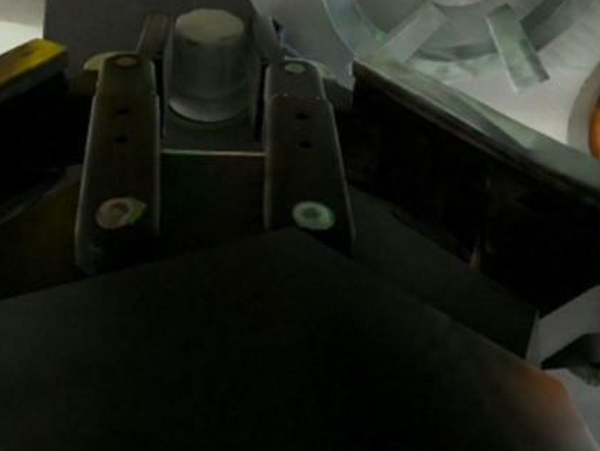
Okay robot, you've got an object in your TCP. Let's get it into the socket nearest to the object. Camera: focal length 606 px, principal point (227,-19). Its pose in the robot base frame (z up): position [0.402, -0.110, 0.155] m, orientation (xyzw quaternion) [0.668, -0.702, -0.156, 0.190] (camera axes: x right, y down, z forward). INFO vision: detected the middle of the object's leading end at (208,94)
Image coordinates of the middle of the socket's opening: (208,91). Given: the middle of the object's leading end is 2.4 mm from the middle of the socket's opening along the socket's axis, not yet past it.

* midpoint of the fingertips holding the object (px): (208,41)
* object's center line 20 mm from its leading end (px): (209,37)
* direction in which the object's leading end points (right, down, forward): [-0.02, 0.89, 0.46]
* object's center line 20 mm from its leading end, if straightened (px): (205,38)
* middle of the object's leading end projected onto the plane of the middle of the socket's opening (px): (208,101)
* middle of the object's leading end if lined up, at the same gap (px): (208,85)
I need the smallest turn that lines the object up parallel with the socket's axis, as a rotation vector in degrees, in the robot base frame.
[0, -1, 3]
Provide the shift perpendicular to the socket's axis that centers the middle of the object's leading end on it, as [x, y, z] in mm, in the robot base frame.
[0.0, -0.1, -4.6]
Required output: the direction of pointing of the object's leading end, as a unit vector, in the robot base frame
[-1.00, 0.06, 0.01]
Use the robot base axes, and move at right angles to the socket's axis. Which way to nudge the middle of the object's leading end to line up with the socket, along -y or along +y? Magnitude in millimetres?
-y, 0.1 mm
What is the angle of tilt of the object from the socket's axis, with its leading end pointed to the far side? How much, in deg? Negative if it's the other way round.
-0.7
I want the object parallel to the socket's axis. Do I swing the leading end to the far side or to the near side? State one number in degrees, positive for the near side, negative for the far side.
-0.7
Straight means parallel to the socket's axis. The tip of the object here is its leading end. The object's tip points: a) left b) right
a
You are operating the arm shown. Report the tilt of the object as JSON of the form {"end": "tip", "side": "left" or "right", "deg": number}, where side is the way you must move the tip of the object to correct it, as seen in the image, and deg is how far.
{"end": "tip", "side": "right", "deg": 3.2}
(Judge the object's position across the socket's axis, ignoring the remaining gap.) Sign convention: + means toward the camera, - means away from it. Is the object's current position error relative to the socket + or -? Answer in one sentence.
The error is +.
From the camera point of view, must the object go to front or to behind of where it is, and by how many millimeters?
To behind, 4.6 mm
